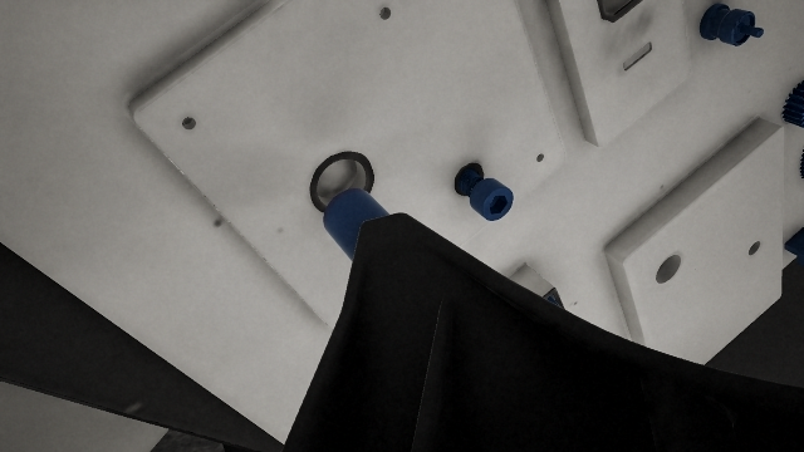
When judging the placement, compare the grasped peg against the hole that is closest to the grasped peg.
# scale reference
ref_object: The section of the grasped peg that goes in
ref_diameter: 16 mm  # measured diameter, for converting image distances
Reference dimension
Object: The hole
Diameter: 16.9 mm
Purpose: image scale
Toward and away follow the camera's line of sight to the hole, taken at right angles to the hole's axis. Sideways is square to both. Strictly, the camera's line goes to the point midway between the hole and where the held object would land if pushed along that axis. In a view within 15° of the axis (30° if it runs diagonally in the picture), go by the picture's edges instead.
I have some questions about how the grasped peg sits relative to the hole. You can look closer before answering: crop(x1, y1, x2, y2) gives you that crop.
crop(220, 110, 400, 290)
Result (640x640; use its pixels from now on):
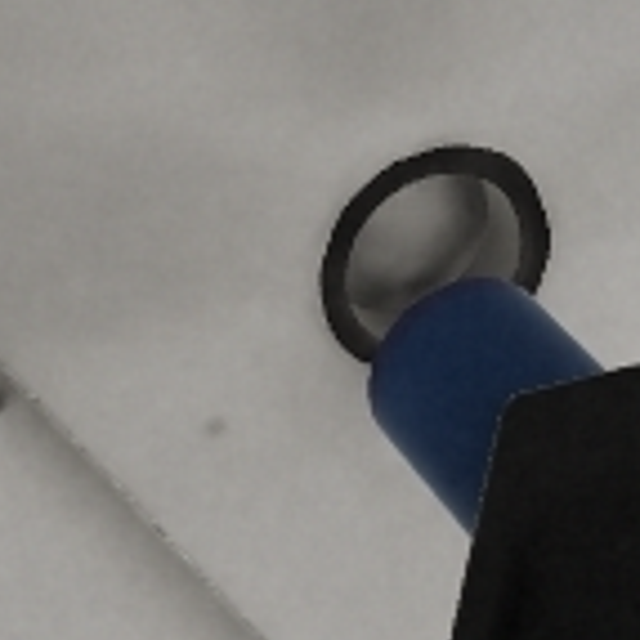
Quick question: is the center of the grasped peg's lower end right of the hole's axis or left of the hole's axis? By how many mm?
4 mm left
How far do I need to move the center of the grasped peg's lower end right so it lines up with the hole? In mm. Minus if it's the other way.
4
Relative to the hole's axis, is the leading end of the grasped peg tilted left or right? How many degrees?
0.6° left
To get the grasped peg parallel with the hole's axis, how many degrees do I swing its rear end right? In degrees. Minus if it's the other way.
-0.6
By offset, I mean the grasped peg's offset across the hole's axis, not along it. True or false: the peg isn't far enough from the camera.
True
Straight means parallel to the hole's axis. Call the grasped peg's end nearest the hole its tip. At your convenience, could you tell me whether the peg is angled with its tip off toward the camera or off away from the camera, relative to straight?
Toward
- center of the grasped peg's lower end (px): (457, 364)
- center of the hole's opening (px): (437, 263)
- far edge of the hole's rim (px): (490, 321)
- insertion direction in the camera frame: [-0.47, -0.47, 0.74]
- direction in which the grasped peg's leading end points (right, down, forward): [-0.52, -0.50, 0.69]
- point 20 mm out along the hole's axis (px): (536, 367)
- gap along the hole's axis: 20 mm
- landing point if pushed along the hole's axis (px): (363, 259)
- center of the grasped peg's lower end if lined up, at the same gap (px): (535, 366)
